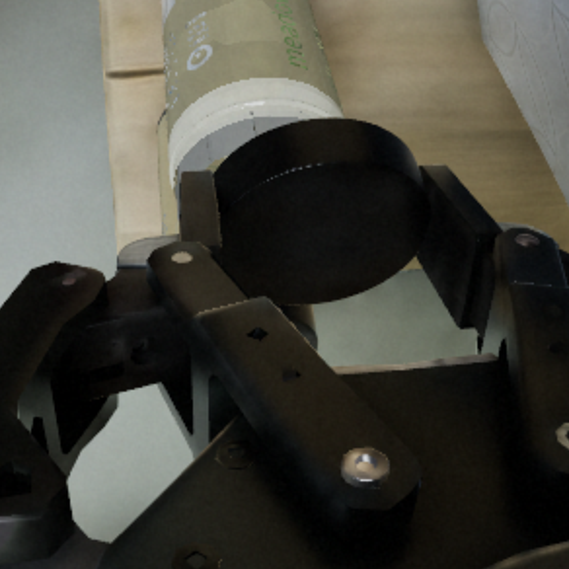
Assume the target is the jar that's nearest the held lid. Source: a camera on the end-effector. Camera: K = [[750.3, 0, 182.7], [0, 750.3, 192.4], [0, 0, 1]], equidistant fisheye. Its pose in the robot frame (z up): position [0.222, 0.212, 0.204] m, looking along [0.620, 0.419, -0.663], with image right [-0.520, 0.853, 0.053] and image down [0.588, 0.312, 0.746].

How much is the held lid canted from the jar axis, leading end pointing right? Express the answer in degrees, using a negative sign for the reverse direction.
-0.5
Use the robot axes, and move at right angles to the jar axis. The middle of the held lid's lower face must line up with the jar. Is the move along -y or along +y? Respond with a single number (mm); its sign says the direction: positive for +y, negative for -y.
-3
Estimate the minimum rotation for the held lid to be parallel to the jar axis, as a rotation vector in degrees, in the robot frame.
[0, 1, 0]
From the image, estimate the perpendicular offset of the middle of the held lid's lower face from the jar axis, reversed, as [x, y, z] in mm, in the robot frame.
[11.7, -3.3, 0.0]
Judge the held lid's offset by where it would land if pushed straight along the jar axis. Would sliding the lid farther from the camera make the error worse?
No
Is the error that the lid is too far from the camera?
No
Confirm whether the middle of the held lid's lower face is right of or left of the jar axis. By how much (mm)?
right, 11 mm
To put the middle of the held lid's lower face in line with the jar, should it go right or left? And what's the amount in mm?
left, 11 mm
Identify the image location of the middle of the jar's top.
(268, 204)
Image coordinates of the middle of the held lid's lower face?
(312, 198)
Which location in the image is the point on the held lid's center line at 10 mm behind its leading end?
(320, 231)
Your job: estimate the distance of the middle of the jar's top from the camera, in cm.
18.2 cm
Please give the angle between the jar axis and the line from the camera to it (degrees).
50.1°
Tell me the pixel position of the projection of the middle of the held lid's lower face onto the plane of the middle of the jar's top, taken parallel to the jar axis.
(308, 179)
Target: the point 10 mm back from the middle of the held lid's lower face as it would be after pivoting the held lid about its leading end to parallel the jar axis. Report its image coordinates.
(320, 232)
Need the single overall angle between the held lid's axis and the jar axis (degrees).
1.2°
